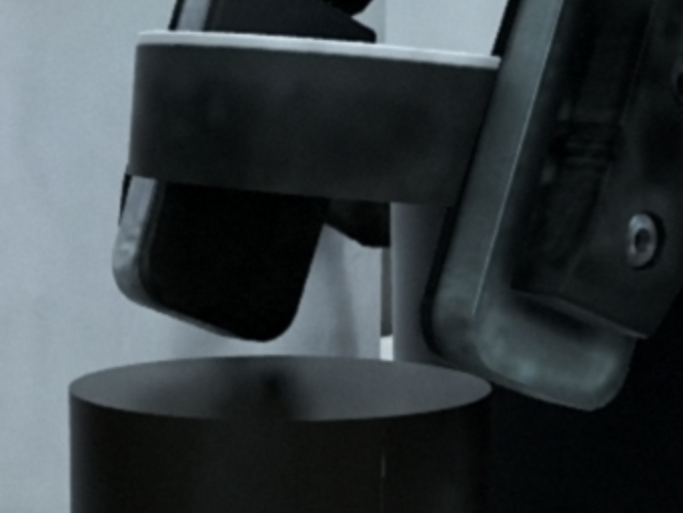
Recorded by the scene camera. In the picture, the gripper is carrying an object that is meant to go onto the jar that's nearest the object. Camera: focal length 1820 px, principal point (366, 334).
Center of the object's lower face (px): (342, 190)
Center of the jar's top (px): (281, 382)
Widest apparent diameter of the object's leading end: 428 px
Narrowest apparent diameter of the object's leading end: 15 px
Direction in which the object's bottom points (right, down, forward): [-0.08, 0.99, 0.11]
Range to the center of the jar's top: 17.6 cm
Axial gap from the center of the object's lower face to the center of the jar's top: 18 mm
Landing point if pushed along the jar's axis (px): (341, 383)
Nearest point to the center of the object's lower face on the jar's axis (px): (280, 189)
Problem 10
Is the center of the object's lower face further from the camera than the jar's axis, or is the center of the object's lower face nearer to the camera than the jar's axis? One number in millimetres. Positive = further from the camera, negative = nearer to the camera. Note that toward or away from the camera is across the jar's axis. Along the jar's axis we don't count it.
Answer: -1
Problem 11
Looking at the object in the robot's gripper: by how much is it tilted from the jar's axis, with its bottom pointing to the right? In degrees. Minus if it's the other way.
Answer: -4
